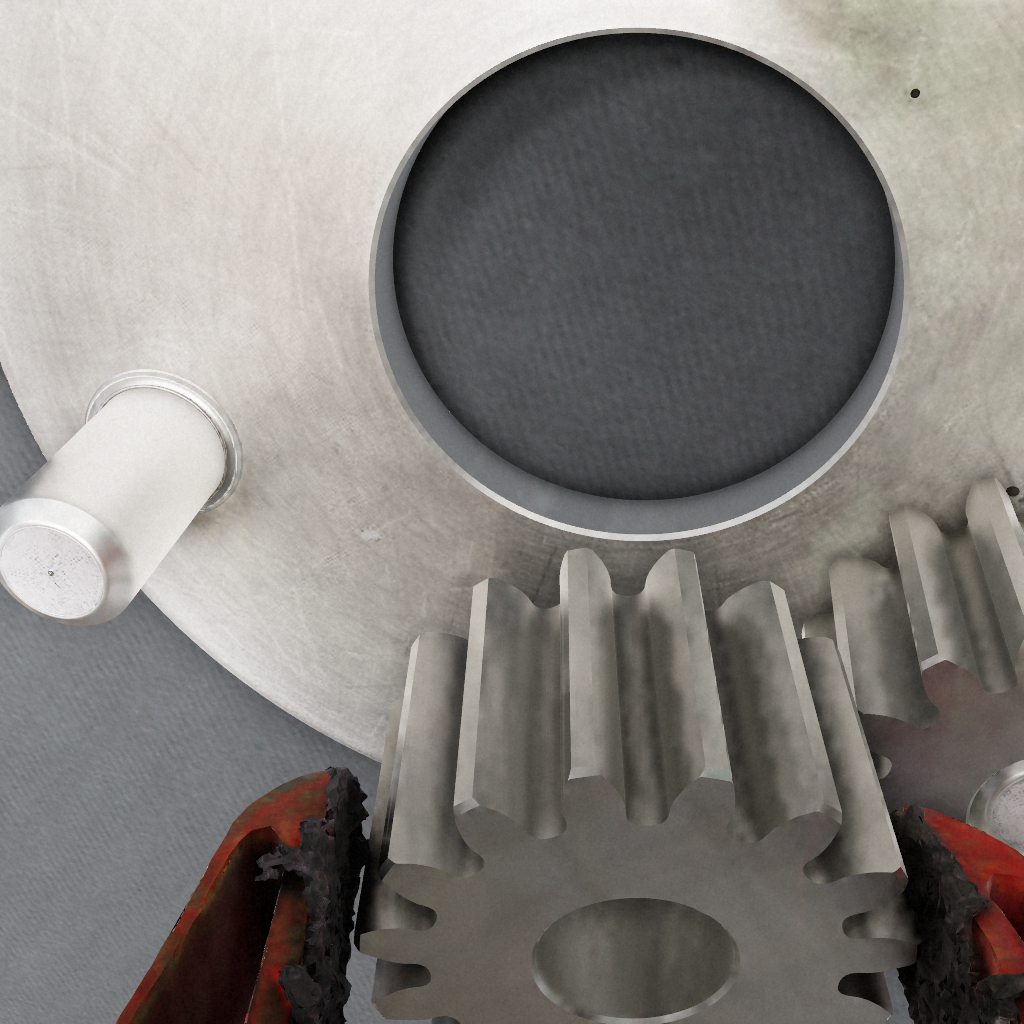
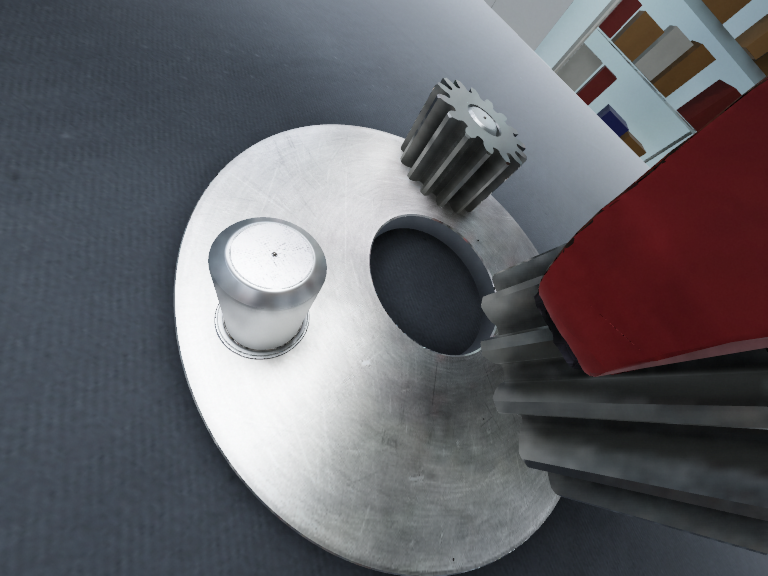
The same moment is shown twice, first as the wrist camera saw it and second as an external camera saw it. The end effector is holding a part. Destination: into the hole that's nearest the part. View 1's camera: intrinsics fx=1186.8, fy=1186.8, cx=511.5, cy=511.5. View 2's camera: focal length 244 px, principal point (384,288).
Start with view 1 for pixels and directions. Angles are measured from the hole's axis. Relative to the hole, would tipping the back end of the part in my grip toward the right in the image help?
No
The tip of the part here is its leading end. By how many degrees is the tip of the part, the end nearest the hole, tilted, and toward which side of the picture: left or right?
7.8° to the left
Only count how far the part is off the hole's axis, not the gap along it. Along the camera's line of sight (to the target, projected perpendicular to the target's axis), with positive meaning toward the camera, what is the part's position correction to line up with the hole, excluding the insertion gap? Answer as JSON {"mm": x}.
{"mm": 31.2}
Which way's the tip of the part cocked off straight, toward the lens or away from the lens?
Toward
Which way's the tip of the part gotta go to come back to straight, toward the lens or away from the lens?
Away
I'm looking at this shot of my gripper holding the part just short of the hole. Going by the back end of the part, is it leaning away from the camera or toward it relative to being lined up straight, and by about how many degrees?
Away from the camera, 2.5°
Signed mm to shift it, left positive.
5.1 mm
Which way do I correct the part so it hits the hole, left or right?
left
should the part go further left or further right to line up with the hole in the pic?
further left
